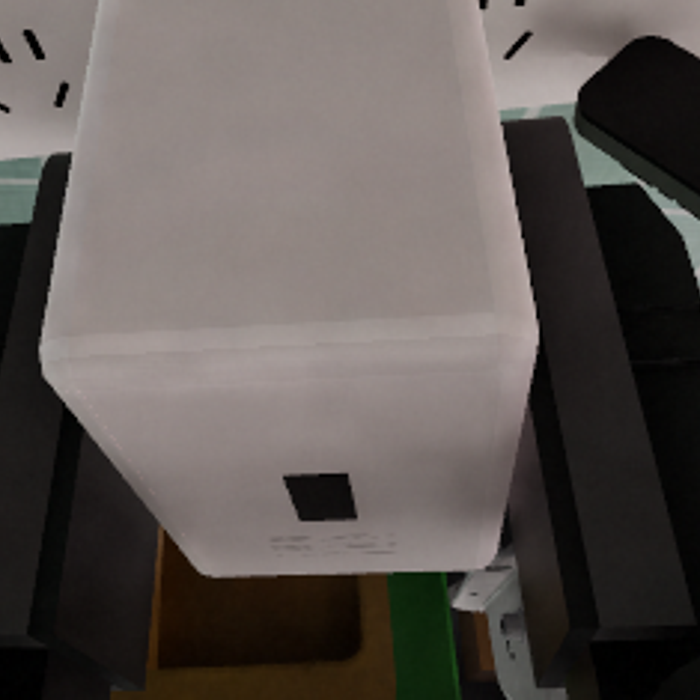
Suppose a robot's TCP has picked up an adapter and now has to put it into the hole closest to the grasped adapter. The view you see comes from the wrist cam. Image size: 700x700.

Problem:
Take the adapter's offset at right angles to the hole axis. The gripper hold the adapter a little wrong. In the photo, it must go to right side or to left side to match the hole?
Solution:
Left side
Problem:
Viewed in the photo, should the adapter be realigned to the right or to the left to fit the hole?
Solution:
Left
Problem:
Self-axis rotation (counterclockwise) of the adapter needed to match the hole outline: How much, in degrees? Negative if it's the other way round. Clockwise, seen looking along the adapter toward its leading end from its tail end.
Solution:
1
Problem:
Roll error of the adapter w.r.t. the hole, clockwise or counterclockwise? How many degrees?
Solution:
clockwise, 1 degree
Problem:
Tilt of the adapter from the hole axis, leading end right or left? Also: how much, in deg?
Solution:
left, 1 degree
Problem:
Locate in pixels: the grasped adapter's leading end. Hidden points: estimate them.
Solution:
[334, 341]
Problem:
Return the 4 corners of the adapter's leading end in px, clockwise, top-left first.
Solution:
[217, 172], [441, 156], [496, 573], [196, 581]
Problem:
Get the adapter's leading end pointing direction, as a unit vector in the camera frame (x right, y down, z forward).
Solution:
[0.13, 0.61, 0.78]
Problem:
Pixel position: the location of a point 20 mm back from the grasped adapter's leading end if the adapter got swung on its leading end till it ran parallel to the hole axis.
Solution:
[314, 250]
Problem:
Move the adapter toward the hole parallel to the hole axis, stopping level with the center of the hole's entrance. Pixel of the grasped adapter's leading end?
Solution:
[354, 429]
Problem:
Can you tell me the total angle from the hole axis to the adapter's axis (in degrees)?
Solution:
2 degrees
